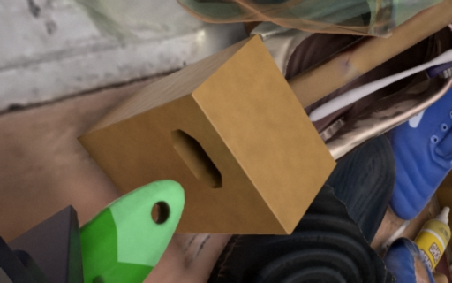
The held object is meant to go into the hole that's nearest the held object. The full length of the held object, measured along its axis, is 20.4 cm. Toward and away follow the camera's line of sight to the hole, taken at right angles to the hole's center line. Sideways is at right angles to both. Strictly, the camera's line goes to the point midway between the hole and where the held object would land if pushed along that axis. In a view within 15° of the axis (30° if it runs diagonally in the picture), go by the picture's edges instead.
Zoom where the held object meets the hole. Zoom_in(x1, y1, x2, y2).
zoom_in(30, 53, 260, 283)
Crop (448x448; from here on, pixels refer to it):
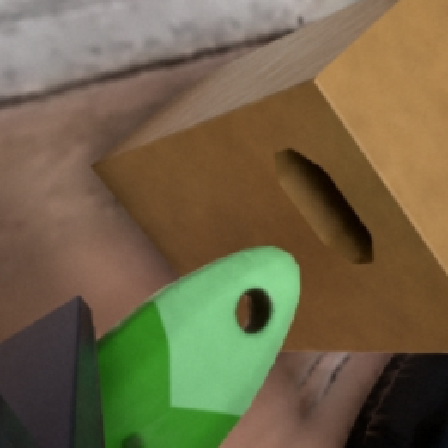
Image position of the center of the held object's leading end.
[288, 259]
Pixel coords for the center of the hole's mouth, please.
[324, 208]
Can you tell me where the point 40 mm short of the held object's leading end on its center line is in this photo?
[145, 409]
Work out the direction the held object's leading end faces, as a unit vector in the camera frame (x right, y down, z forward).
[0.52, -0.55, 0.65]
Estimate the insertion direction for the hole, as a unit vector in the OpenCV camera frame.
[0.55, -0.60, 0.57]
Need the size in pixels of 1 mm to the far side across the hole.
2.5
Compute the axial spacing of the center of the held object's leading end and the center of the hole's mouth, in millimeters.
14.1 mm
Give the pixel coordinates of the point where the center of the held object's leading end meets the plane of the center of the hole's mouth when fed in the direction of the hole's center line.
[331, 214]
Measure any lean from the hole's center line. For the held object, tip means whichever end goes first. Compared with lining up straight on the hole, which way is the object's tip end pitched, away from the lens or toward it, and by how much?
Away from the lens, 5.6°
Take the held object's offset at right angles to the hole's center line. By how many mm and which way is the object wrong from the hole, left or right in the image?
1.8 mm right
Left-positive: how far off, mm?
-1.8 mm
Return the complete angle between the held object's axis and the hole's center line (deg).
5.7 deg
